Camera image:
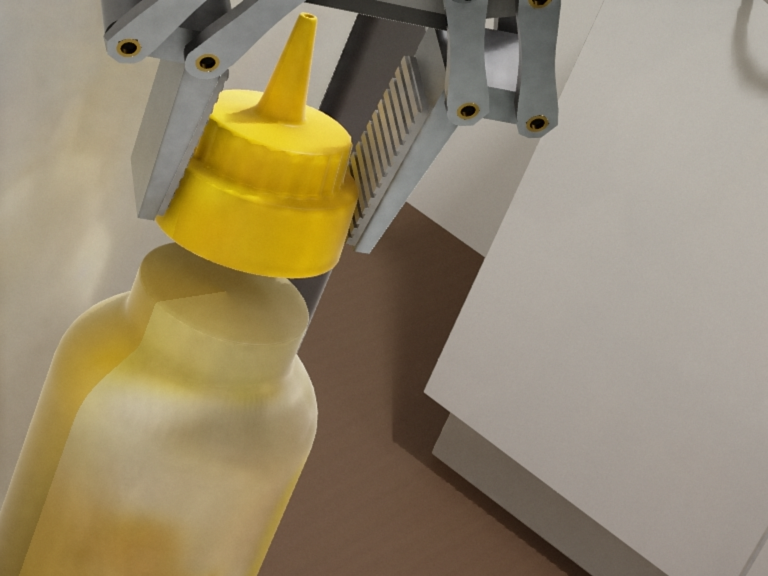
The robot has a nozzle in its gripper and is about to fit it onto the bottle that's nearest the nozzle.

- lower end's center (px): (246, 232)
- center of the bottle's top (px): (225, 291)
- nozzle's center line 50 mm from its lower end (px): (293, 66)
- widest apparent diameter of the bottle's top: 178 px
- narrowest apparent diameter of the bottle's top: 90 px
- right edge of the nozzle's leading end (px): (339, 260)
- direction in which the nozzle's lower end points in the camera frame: [-0.28, 0.88, 0.39]
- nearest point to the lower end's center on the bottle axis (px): (245, 239)
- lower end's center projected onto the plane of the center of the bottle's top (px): (226, 283)

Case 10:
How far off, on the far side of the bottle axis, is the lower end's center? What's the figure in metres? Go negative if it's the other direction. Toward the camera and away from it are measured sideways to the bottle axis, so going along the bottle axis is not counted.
0.0039

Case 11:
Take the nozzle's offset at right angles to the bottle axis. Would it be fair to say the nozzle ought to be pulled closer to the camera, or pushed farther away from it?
pulled

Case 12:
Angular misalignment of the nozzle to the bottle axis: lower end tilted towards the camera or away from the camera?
towards

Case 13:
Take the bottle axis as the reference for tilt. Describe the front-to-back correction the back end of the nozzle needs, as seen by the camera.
Leaning toward the camera

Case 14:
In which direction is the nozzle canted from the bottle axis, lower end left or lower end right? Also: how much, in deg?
right, 5°

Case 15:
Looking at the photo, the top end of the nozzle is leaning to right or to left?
left
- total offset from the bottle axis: 0.0040 m
